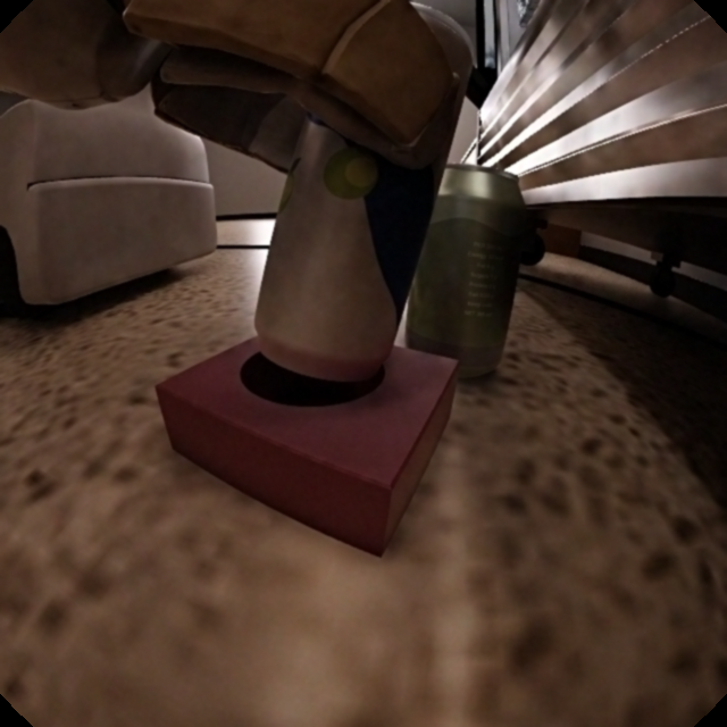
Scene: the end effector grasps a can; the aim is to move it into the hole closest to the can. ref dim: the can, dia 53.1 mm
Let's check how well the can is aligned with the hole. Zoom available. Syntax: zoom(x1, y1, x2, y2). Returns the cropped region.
zoom(130, 0, 580, 450)
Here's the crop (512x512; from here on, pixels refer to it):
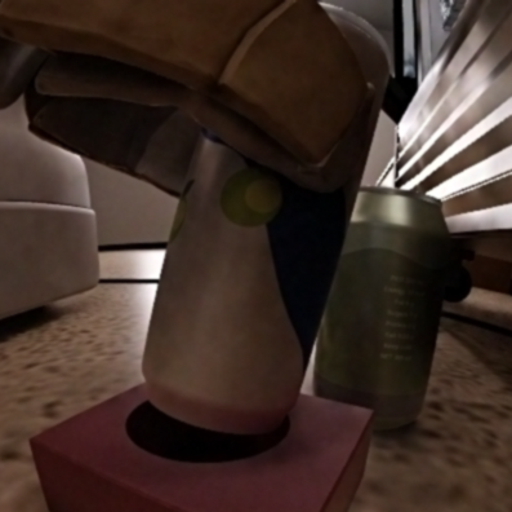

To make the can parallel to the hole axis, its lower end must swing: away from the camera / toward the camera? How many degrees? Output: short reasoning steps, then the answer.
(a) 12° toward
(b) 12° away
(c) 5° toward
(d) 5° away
If it were straight, the can would be seen about 66° from end-on
It's seen about 71° from end-on
Its tail end leans 71 - 66 = 5° away from the camera, so its lower end points toward the camera
So: d

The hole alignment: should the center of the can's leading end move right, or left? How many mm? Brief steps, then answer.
Lower end at [214, 405], hole at [207, 418]
Gap along the axis ≈ 5.4 mm
Pushed straight in, it lands at [214, 419]
Its miss has a component of 6.4 px right
Scale that way ≈ 2.87 px/mm
Offset = 6.4 / 2.87 = 2.2 mm
So: 2.2 mm left
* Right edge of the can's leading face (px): [280, 418]
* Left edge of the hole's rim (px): [126, 419]
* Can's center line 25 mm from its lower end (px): [231, 333]
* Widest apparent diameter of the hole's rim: 165 px
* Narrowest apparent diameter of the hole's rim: 75 px
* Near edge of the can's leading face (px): [216, 433]
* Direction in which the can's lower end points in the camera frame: [-0.26, 0.91, 0.31]
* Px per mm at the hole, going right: 2.9
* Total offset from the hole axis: 2.4 mm
